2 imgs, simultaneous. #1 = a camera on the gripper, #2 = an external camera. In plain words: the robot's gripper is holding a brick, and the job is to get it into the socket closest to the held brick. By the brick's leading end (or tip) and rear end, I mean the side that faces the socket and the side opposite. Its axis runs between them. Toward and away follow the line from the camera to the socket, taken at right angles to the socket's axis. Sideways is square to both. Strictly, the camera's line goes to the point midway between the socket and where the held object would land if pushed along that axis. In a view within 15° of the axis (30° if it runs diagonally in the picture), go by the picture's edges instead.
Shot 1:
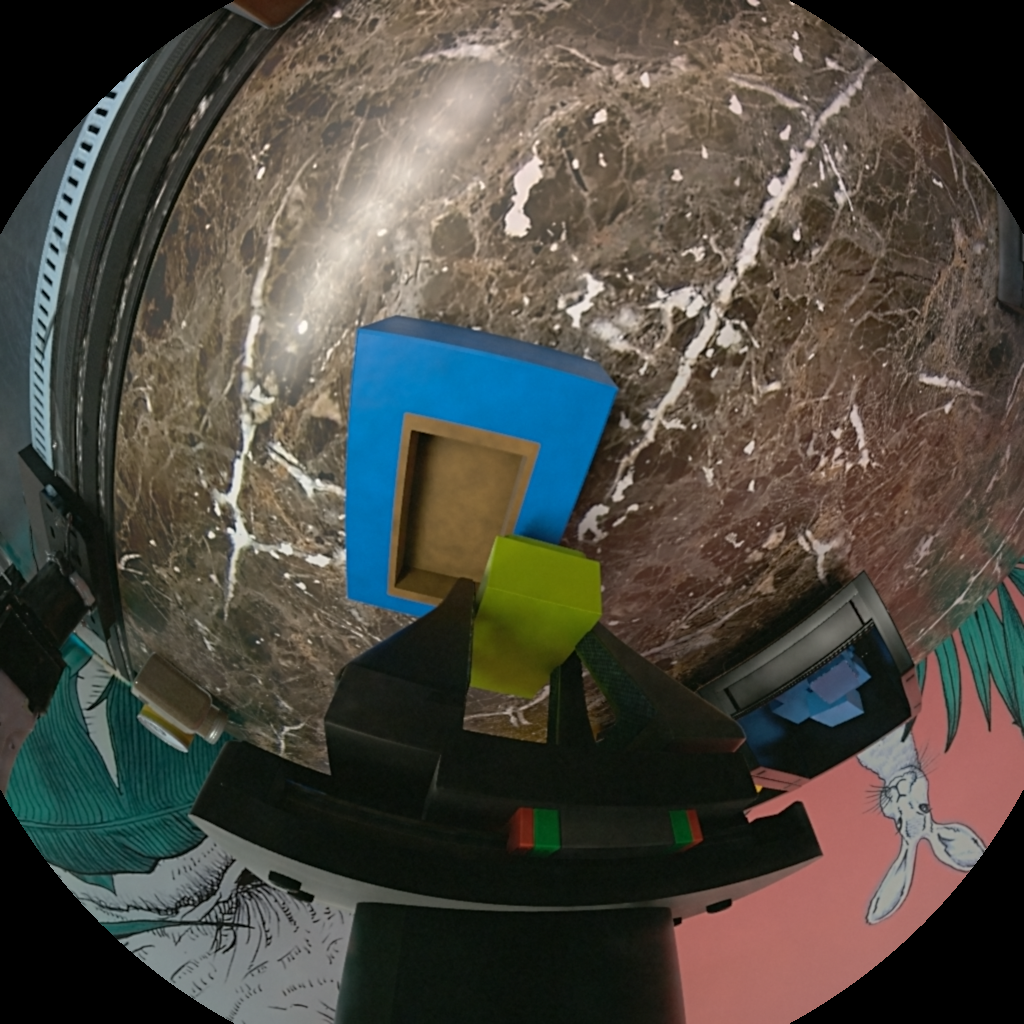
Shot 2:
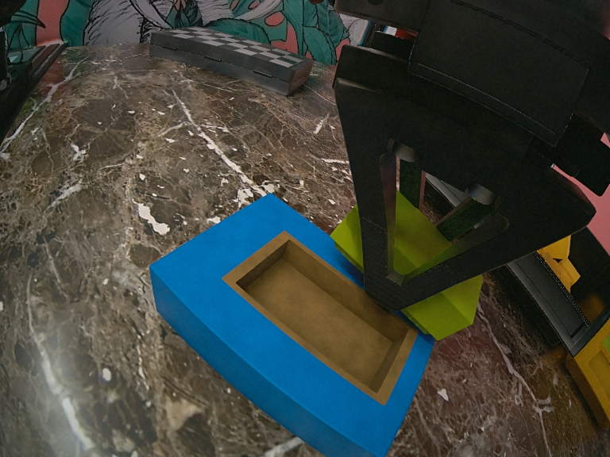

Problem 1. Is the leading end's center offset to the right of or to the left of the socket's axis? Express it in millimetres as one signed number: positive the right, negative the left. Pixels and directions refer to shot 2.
11.4
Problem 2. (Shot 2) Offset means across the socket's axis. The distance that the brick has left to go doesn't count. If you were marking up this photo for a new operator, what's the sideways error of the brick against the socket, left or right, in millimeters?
Right, 11.4 mm
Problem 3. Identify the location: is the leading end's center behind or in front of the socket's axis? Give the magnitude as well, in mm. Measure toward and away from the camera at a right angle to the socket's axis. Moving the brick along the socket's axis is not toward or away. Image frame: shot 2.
behind, 29.9 mm
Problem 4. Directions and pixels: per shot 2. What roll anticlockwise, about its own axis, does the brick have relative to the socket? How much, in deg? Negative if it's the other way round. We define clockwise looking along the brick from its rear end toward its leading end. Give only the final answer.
-1
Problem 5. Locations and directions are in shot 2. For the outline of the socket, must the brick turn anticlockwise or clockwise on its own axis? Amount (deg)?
anticlockwise, 1°
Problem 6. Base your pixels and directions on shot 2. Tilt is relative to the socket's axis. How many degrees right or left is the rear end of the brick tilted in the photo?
9° right.
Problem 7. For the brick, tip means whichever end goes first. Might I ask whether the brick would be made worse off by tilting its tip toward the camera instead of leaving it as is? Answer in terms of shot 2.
No
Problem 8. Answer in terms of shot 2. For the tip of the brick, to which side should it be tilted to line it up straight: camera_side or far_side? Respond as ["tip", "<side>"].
["tip", "camera_side"]
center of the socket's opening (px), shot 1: [450, 531]
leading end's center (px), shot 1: [521, 596]
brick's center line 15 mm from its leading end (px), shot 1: [517, 633]
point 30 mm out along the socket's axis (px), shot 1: [434, 592]
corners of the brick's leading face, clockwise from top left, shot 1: [505, 530], [589, 553], [533, 643], [470, 628]
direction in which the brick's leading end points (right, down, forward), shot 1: [0.11, -0.65, 0.75]
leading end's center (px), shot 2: [393, 274]
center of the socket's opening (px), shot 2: [328, 309]
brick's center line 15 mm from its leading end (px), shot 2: [414, 257]
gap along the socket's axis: 10.4 mm
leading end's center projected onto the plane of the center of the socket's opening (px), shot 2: [381, 287]
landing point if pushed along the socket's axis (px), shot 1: [522, 577]
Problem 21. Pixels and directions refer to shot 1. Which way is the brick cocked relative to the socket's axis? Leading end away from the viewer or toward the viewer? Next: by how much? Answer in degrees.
toward, 8°
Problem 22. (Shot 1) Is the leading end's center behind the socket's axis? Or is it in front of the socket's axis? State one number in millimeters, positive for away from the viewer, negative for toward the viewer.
16.3
